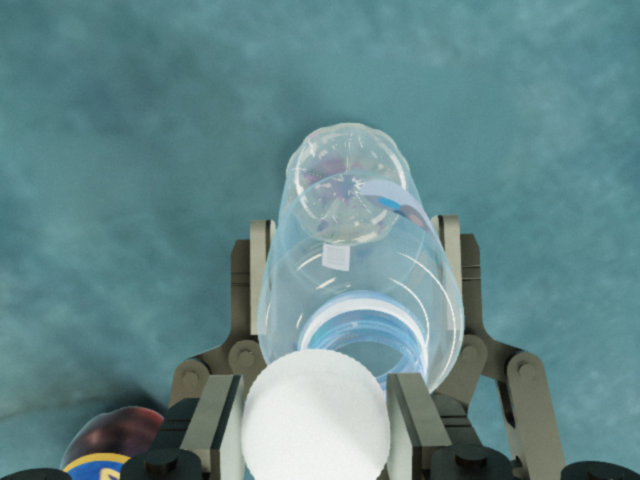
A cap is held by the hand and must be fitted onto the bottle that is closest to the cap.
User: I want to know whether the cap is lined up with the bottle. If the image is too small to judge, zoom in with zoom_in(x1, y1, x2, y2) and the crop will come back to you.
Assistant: zoom_in(200, 110, 570, 480)
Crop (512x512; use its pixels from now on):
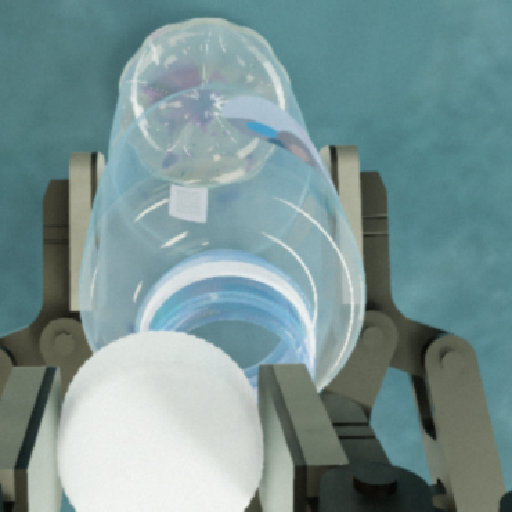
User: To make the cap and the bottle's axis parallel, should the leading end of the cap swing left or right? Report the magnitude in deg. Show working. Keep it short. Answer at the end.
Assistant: Leading end at (160, 423)
10 mm back along its center line: (160, 453)
If it were straight, that would be at (159, 461)
The difference has a component of 1.4 px right
At about 6.68 px/mm, that's 1.4 / 6.68 = 0.2 mm
Its rear end leans asin(0.2 / 10) = 1° that way, so its leading end points left
Final answer: 1° right
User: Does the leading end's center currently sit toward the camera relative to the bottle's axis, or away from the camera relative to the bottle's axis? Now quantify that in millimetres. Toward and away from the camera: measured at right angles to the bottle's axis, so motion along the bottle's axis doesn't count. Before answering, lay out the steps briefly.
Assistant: Leading end at (160, 423), bottle at (229, 385)
Gap along the axis ≈ 8.8 mm
Pushed straight on, it lands at (161, 393)
Its miss has a component of 7.1 px away from the camera
Scale that way ≈ 5.21 px/mm
Offset = 7.1 / 5.21 = 1.4 mm
Final answer: 1.4 mm away
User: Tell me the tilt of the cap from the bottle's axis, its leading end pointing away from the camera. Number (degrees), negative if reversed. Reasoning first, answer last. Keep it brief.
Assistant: Leading end at (160, 423)
10 mm back along its center line: (160, 453)
If it were straight, that would be at (159, 461)
The difference has a component of 7.7 px toward the camera
At about 5.66 px/mm, that's 7.7 / 5.66 = 1.4 mm
Its rear end leans asin(1.4 / 10) = 8° that way, so its leading end points away from the camera
Final answer: 8
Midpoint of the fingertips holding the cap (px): (160, 442)
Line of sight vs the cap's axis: 26°
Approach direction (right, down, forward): [0.01, -0.34, 0.94]
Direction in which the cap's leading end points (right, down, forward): [0.00, -0.21, 0.98]
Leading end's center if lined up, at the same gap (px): (232, 414)
